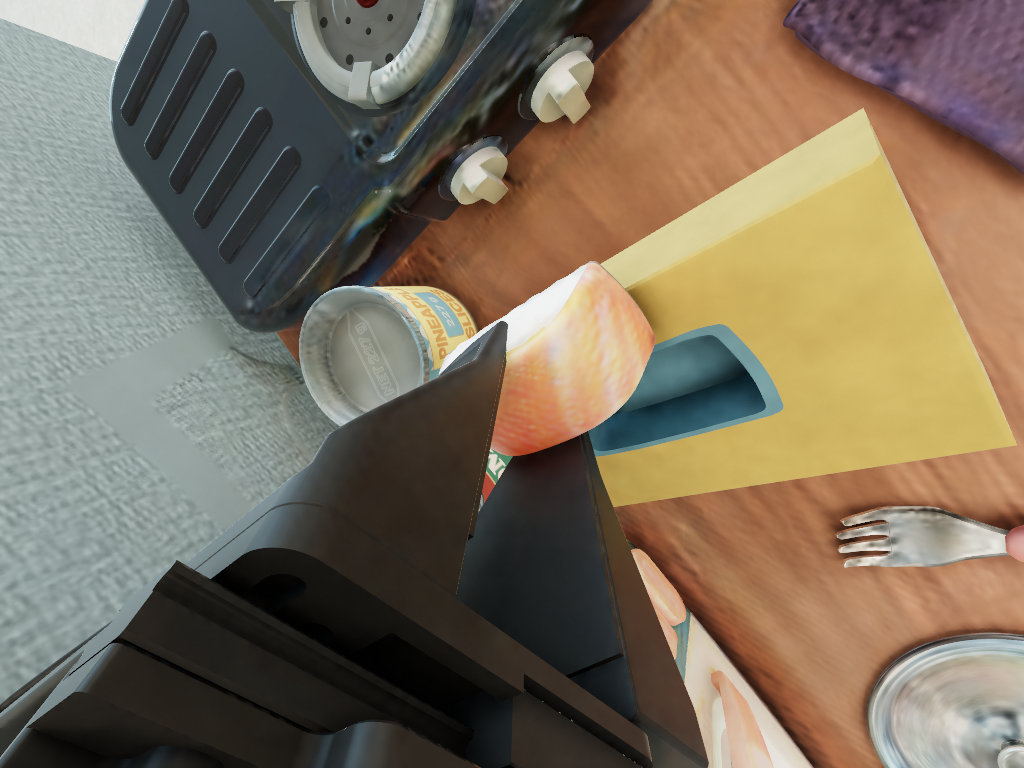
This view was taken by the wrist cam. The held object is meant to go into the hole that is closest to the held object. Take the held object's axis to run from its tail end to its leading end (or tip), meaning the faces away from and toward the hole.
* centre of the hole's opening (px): (645,402)
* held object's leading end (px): (543,346)
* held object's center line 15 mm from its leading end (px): (530,380)
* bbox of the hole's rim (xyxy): [540, 327, 775, 455]
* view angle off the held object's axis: 39°
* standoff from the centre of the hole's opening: 5 mm
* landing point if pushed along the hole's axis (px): (548,334)
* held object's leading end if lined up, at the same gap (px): (642,415)
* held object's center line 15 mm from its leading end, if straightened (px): (525,382)

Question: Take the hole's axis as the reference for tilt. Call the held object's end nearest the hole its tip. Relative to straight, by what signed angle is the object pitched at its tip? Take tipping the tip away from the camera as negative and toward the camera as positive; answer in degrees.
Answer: -5°

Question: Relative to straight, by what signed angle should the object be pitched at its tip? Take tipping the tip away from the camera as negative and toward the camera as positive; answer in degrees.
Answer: +5°

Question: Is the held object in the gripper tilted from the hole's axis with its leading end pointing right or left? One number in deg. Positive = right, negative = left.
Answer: -5

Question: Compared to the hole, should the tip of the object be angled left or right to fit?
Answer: Right.

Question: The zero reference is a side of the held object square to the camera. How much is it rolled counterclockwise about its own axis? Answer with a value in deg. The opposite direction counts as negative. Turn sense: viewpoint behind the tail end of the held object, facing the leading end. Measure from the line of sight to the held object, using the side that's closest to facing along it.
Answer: -34

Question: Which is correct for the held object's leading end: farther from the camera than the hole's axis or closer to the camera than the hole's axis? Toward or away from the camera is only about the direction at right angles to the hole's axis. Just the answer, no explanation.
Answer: closer

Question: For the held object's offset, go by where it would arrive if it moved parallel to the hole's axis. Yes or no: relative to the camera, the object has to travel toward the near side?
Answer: No

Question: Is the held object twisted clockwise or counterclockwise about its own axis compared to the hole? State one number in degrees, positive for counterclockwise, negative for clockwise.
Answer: 0
